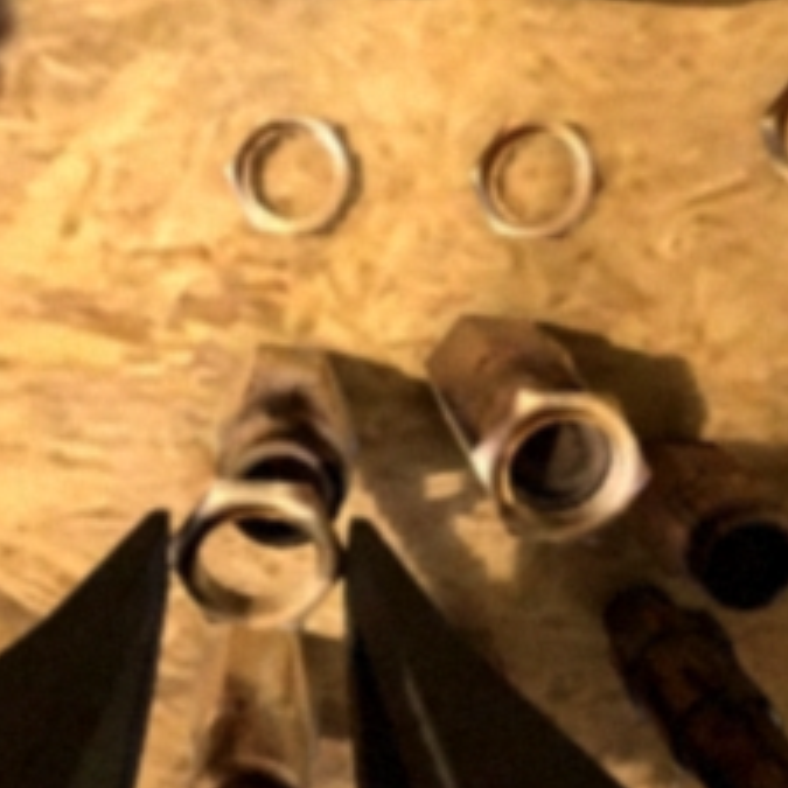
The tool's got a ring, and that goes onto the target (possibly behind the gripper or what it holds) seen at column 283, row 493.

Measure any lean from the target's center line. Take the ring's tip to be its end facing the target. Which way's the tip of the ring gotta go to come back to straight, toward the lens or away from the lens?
Away

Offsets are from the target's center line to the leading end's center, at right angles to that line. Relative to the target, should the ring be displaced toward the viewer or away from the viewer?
Toward the viewer

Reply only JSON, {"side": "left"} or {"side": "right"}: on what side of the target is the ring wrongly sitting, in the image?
{"side": "left"}

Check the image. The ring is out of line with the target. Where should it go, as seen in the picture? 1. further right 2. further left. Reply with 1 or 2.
1

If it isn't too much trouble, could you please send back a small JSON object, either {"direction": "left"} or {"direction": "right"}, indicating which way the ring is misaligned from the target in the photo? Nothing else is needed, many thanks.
{"direction": "left"}
